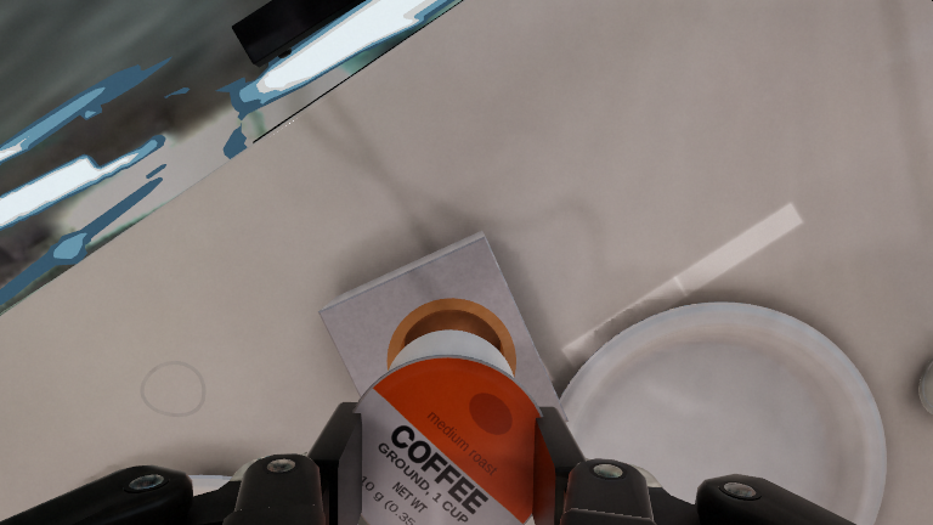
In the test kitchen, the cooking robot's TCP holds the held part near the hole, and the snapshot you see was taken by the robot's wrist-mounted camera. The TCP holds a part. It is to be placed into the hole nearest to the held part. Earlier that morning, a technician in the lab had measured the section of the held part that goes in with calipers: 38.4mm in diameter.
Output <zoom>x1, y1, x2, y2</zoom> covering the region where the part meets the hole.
<zoom>230, 165, 590, 525</zoom>
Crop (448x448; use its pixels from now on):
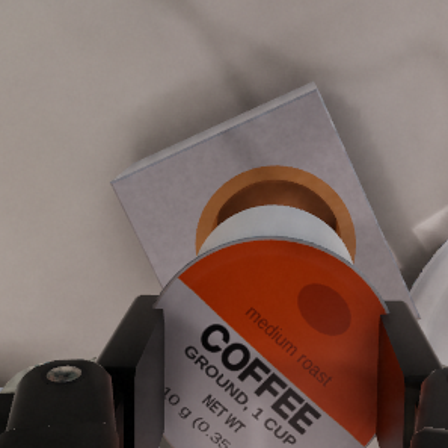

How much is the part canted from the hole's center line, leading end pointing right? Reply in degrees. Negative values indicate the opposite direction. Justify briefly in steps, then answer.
Leading end at [273, 284]
30 mm back along its center line: [271, 332]
If it were straight, that would be at [271, 335]
The difference has a component of 0.5 px right
At about 5.16 px/mm, that's 0.5 / 5.16 = 0.1 mm
Its tail end leans asin(0.1 / 30) = 0° that way
Answer: 0

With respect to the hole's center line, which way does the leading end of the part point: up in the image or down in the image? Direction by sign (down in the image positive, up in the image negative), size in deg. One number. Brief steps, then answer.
Leading end at [273, 284]
30 mm back along its center line: [271, 332]
If it were straight, that would be at [271, 335]
The difference has a component of 2.7 px up in the image
At about 4.98 px/mm, that's 2.7 / 4.98 = 0.5 mm
Its tail end leans asin(0.5 / 30) = 1° that way, so its leading end points down in the image
Answer: 1

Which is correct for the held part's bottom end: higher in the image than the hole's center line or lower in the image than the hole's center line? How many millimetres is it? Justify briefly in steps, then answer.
Leading end at [273, 284], hole at [275, 245]
Gap along the axis ≈ 64.5 mm
Pushed straight in, it lands at [277, 218]
Its miss has a component of 26.4 px up in the image
Scale that way ≈ 3.07 px/mm
Offset = 26.4 / 3.07 = 8.6 mm
Answer: Higher, 8.6 mm

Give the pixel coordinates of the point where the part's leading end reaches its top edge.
[273, 203]

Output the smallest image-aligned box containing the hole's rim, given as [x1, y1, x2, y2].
[210, 180, 341, 308]

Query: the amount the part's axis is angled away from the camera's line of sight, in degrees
18°

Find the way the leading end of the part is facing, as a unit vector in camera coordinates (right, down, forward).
[-0.01, -0.09, 1.00]

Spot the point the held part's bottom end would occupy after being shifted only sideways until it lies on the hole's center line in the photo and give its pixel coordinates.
[271, 320]

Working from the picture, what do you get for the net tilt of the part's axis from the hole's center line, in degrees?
1°
